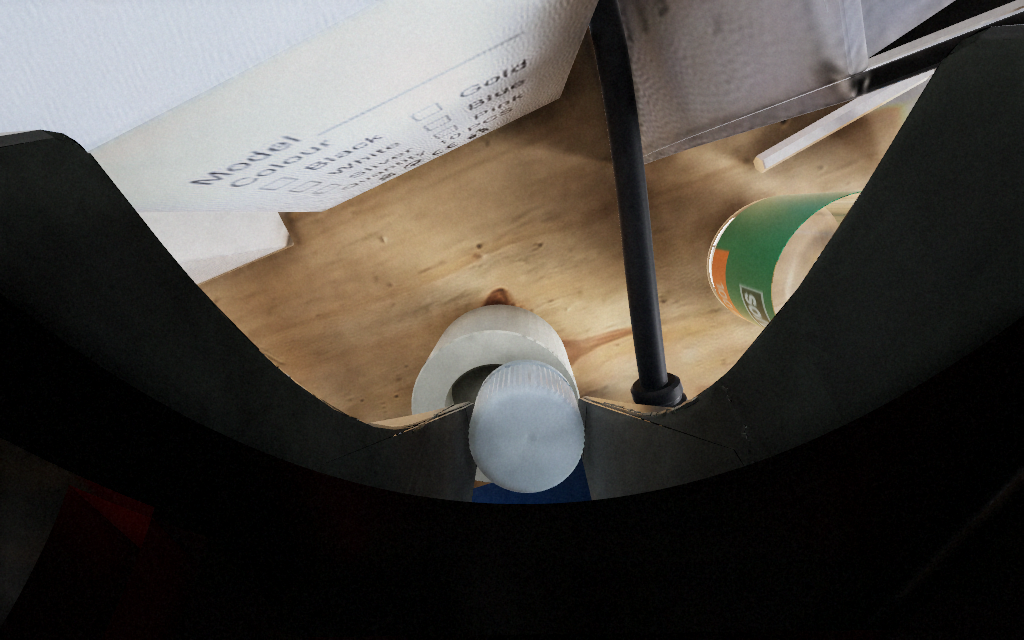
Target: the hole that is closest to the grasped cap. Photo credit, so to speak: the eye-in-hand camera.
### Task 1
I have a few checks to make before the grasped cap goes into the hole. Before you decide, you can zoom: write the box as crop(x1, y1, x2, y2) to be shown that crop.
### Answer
crop(340, 220, 660, 540)
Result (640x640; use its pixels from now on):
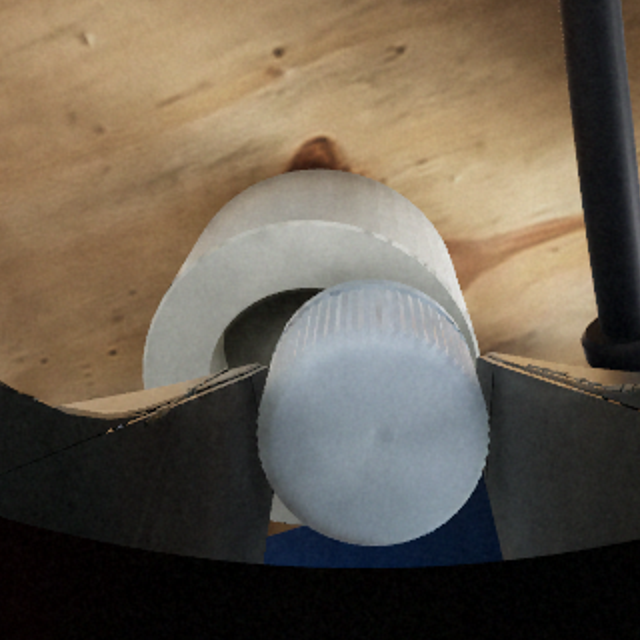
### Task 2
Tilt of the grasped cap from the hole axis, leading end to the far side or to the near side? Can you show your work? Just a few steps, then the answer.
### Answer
Leading end at (371, 374)
20 mm back along its center line: (372, 433)
If it were straight, that would be at (373, 445)
The difference has a component of 11.6 px to the near side
At about 6.49 px/mm, that's 11.6 / 6.49 = 1.8 mm
Its tail end leans asin(1.8 / 20) = 5° that way, so its leading end points to the far side
Answer: Far side
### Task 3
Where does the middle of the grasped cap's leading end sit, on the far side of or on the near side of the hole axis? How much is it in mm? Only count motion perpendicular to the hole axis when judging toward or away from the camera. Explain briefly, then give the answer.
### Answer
Leading end at (371, 374), hole at (311, 383)
Gap along the axis ≈ 2.4 mm
Pushed straight in, it lands at (371, 367)
Its miss has a component of 19.1 px to the near side
Scale that way ≈ 5.51 px/mm
Offset = 19.1 / 5.51 = 3.5 mm
Answer: Near side, 3.5 mm
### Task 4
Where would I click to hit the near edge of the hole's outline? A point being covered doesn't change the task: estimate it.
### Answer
(314, 287)
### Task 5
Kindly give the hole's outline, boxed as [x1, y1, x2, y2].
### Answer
[209, 287, 414, 473]
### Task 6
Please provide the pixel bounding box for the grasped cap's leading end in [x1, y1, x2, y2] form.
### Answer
[272, 278, 471, 465]
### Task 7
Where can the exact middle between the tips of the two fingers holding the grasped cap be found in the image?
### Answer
(370, 349)
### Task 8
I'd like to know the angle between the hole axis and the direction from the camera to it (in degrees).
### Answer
29°
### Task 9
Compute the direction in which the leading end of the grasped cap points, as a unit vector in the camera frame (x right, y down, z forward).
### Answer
[0.03, -0.18, 0.98]
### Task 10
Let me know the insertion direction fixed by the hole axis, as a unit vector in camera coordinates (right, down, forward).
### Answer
[0.02, -0.27, 0.96]
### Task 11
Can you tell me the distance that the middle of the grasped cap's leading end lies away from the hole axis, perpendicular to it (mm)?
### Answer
10.3 mm
